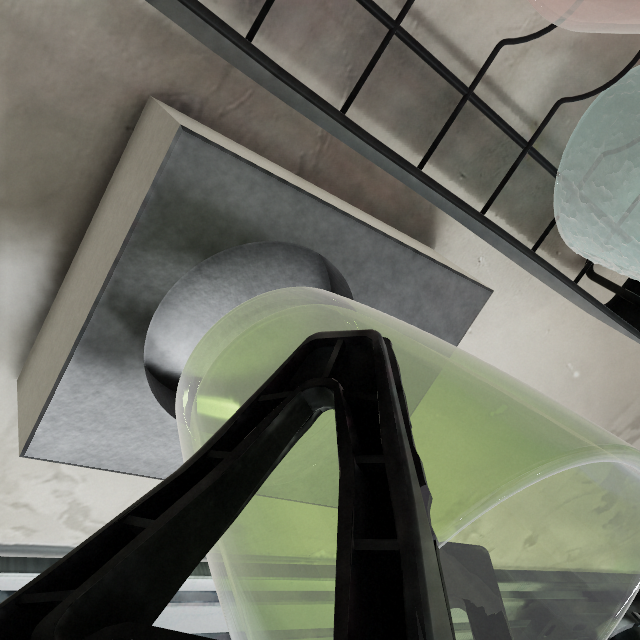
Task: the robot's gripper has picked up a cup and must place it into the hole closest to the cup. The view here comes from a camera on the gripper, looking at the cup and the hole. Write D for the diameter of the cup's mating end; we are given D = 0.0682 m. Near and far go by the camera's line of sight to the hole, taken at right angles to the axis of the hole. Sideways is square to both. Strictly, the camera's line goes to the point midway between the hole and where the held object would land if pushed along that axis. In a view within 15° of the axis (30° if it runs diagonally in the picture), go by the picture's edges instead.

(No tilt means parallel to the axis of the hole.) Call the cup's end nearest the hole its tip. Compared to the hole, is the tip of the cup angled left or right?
Left.
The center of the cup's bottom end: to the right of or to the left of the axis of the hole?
Left
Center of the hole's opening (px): (257, 345)
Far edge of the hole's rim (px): (300, 412)
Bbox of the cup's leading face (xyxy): [174, 285, 367, 468]
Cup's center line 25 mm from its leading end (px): (319, 431)
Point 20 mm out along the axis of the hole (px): (279, 379)
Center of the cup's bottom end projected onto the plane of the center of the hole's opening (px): (254, 345)
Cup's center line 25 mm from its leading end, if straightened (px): (312, 435)
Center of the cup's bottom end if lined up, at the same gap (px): (281, 381)
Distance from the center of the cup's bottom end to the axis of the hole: 0.9 mm
